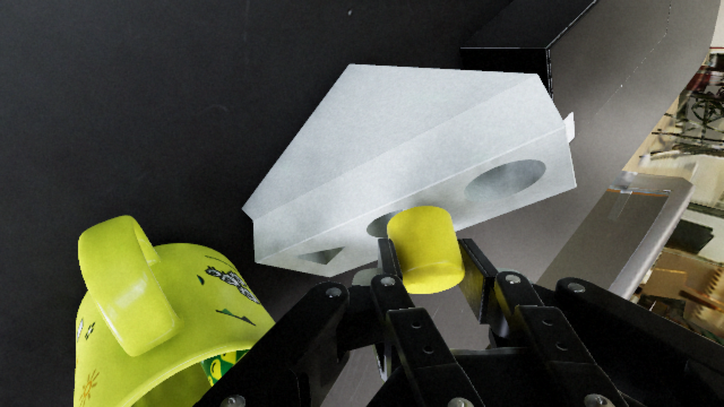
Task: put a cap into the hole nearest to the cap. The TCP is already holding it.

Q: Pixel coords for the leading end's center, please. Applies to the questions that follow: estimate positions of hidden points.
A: x=418, y=224
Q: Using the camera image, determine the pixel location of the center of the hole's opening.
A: x=400, y=224
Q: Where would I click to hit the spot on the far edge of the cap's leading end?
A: x=421, y=240
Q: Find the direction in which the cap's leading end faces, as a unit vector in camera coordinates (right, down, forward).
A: [-0.07, -0.80, 0.60]
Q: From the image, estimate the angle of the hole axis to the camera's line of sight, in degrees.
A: 69°
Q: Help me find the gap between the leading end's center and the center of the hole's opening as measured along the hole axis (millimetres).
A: 4 mm
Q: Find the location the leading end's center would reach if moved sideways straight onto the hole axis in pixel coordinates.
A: x=402, y=231
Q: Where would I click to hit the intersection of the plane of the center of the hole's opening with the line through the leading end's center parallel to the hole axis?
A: x=416, y=217
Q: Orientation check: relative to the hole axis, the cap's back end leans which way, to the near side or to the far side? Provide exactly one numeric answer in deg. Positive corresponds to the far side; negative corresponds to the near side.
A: -11
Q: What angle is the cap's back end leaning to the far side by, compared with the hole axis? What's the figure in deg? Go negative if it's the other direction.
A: -11
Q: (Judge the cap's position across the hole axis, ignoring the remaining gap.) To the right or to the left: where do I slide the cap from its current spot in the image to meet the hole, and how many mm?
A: To the left, 8 mm
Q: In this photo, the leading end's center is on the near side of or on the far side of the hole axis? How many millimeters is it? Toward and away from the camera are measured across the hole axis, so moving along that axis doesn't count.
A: near side, 4 mm
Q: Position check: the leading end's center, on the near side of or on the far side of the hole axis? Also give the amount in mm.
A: near side, 4 mm
